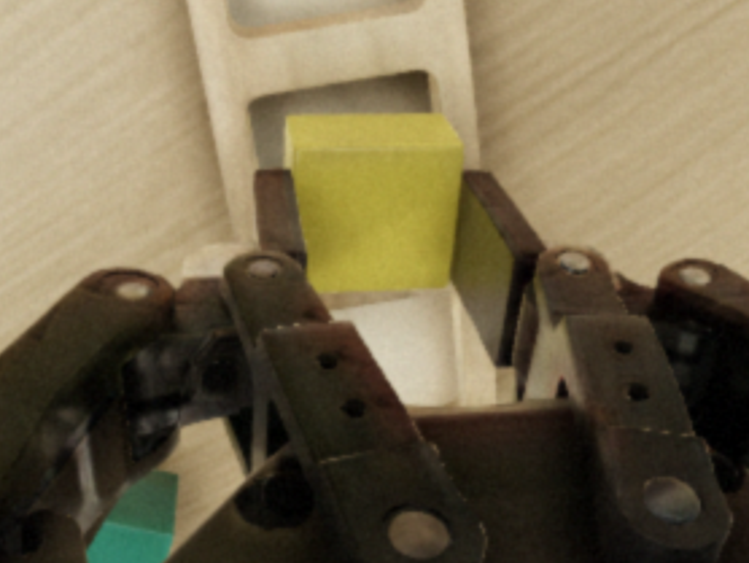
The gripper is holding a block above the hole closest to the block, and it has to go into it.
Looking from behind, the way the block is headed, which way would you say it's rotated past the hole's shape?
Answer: Clockwise.
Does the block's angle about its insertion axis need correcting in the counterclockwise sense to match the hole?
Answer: Yes.
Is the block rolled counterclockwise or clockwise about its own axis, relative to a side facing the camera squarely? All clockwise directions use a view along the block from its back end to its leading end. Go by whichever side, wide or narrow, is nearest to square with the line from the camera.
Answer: Clockwise
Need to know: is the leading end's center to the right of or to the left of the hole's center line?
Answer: Right
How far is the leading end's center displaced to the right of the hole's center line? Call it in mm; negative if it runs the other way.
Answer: 0.9
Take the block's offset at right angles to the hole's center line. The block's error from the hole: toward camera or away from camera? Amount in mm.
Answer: Away from camera, 1.0 mm.
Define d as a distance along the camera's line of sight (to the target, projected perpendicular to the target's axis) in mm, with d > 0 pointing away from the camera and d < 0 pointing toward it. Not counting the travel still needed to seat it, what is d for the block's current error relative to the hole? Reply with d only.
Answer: 1.0
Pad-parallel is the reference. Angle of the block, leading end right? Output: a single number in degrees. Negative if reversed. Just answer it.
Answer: 0
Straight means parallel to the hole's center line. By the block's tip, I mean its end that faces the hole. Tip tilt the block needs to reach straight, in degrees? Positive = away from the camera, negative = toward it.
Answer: +4°
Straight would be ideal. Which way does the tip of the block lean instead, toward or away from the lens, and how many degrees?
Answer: Toward the lens, 4°
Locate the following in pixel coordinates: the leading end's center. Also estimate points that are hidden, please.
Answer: [361, 184]
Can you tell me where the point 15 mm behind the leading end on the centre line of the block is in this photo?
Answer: [374, 218]
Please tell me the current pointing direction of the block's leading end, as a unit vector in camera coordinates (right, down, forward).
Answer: [-0.05, -0.41, 0.91]
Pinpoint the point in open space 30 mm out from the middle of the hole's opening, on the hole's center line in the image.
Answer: [372, 232]
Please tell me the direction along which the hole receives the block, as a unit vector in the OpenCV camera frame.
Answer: [-0.01, -0.35, 0.94]
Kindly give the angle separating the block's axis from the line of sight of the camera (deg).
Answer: 27 degrees
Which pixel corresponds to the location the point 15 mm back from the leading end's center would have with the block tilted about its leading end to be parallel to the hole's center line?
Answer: [371, 213]
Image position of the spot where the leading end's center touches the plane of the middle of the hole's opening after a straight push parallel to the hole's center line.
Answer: [358, 176]
